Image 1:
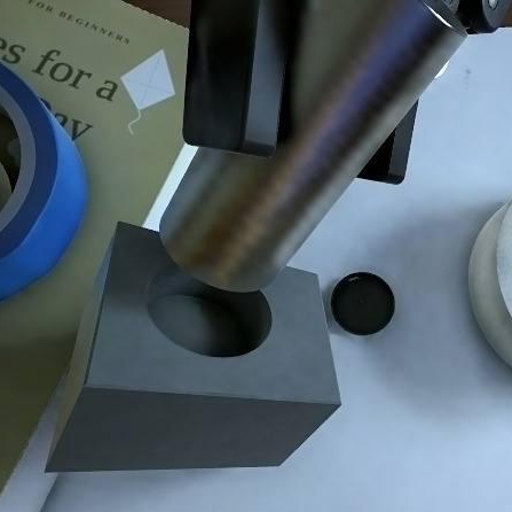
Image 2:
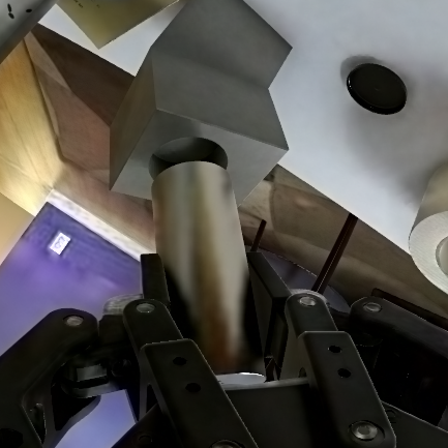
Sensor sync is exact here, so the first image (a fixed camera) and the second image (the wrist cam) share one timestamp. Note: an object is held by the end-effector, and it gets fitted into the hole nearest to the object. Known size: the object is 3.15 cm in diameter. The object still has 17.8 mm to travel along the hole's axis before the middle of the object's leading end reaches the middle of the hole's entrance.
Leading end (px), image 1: (224, 244)
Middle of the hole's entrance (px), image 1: (213, 305)
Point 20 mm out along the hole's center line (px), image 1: (242, 258)
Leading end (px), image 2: (191, 187)
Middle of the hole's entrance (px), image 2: (188, 165)
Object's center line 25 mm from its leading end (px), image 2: (199, 242)
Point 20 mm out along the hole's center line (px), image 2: (193, 202)
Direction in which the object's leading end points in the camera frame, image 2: [-0.04, -0.81, 0.58]
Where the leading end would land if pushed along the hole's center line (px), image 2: (187, 154)
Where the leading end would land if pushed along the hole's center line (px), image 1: (200, 286)
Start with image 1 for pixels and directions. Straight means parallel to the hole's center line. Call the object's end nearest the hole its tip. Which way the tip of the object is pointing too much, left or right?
It points too much to the left.
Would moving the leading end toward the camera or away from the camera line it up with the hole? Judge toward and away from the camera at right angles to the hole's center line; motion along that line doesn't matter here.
Toward
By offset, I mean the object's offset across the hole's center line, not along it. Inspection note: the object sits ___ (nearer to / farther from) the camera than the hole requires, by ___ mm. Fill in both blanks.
Farther from, 4.5 mm
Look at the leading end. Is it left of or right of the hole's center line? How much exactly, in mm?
5.6 mm left
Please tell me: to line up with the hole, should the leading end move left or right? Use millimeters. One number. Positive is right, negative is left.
5.6
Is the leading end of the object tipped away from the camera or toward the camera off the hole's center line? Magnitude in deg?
1.2 deg away
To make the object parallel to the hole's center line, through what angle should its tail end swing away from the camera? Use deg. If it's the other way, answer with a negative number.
1.2
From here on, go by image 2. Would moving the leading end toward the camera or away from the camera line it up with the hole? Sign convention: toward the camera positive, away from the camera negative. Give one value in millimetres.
-7.2
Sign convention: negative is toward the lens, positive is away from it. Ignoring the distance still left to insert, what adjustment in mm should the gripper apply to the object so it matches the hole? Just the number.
7.2
